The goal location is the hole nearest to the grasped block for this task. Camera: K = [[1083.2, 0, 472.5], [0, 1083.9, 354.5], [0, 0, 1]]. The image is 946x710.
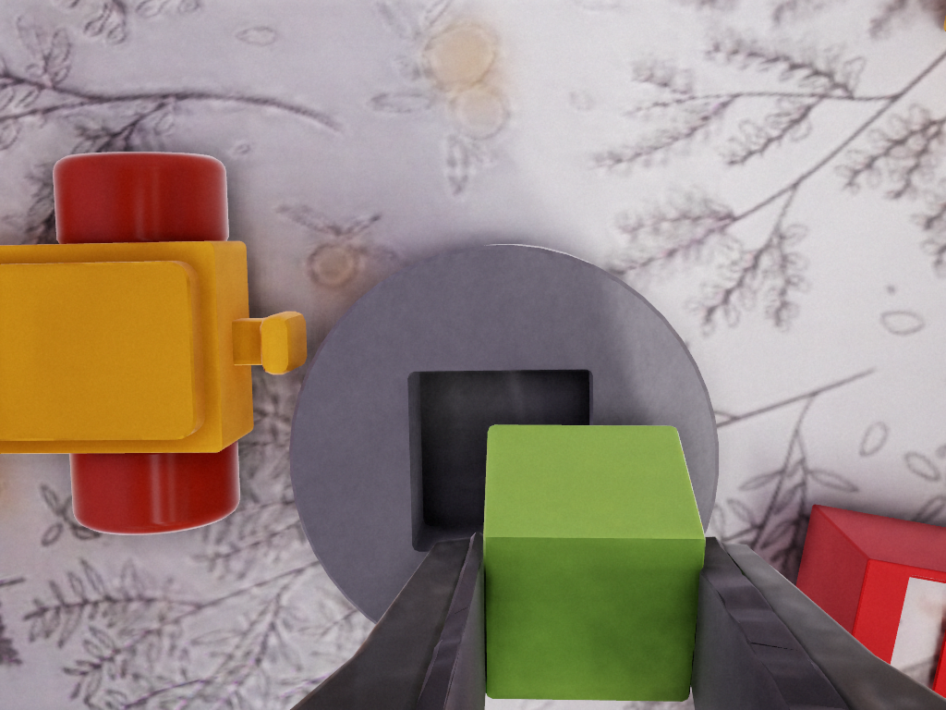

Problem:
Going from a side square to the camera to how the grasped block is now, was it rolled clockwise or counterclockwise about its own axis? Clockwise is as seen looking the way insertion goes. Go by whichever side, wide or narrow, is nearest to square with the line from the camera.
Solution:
clockwise
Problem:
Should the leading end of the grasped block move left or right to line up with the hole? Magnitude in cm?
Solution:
left, 1.1 cm
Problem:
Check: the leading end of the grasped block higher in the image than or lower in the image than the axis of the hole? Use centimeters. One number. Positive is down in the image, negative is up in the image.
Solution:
0.3
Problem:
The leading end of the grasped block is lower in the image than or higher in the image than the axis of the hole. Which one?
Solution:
lower
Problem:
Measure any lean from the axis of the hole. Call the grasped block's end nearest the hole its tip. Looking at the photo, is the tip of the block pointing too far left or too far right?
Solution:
It's pointing too far left.
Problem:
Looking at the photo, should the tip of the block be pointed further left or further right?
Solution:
It should be pointed further right.
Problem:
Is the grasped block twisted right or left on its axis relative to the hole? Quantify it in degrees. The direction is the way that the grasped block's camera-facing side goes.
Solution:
right, 1°
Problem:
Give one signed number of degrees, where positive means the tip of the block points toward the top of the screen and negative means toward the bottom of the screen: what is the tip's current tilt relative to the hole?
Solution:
21
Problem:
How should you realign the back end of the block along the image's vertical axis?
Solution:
Tilt it up
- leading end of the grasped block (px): [579, 500]
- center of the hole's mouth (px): [501, 461]
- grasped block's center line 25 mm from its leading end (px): [591, 624]
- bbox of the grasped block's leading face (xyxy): [487, 421, 677, 574]
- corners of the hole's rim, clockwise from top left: [407, 371], [592, 369], [594, 551], [412, 551]
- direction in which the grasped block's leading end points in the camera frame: [0.03, -0.46, 0.89]
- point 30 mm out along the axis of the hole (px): [490, 512]
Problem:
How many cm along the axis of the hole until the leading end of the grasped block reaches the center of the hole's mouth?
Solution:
Hard to tell from nearly end-on: roughly 0.8 to 2.5 cm. A side view would help.
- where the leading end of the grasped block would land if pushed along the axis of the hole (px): [577, 481]
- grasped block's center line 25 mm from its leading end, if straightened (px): [585, 552]
